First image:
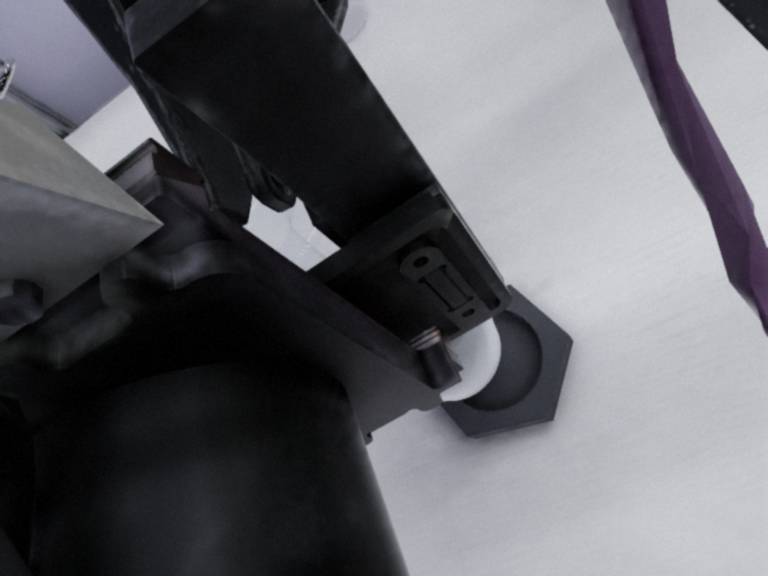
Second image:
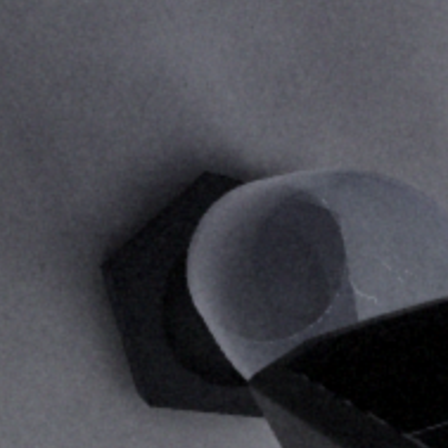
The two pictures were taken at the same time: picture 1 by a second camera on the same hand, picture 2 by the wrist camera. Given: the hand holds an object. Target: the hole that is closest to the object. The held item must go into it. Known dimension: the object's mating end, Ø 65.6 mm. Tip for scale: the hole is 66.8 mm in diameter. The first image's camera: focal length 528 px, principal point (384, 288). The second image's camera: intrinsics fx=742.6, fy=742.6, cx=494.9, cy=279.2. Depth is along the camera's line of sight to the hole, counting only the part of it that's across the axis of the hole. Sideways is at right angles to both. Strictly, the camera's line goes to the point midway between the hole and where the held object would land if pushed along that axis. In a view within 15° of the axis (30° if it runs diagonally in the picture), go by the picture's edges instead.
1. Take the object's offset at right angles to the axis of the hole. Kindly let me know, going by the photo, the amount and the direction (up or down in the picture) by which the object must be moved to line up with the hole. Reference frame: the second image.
Down, 17.3 mm

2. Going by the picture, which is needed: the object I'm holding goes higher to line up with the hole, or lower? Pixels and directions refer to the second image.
lower
